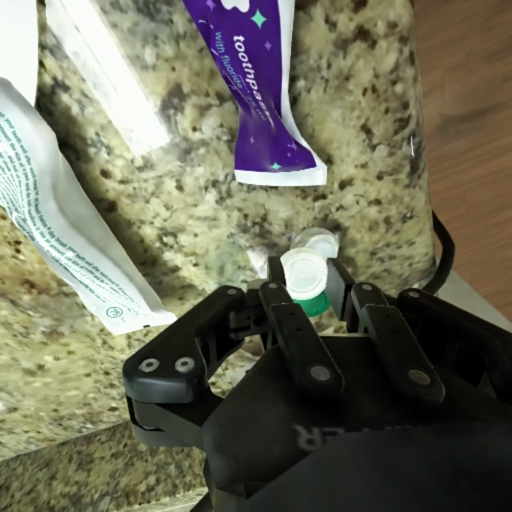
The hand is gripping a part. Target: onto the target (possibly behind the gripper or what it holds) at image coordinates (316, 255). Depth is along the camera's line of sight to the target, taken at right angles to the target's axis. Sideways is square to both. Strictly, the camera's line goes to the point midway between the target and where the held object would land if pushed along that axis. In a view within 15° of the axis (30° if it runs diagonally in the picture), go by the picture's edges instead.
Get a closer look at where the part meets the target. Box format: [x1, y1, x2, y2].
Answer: [200, 210, 350, 360]
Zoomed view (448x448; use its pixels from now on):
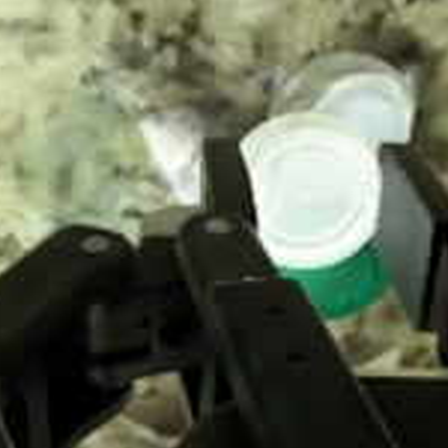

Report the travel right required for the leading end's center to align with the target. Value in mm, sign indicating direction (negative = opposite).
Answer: 12.9

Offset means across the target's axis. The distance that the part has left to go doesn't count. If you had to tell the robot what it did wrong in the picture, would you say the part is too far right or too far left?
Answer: I'd say it's too far left.

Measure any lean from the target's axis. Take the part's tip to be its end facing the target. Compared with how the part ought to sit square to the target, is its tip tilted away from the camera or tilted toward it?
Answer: Away from the camera

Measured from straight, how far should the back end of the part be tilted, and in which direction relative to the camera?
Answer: 12°, away from the camera

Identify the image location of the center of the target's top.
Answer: (349, 136)

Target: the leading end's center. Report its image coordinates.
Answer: (301, 185)

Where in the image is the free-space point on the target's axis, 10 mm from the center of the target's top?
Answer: (360, 163)

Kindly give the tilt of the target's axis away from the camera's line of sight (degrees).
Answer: 36 degrees

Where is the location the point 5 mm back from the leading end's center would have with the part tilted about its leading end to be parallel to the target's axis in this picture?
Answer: (306, 199)

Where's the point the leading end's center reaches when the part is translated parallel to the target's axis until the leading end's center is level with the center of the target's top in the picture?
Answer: (292, 156)
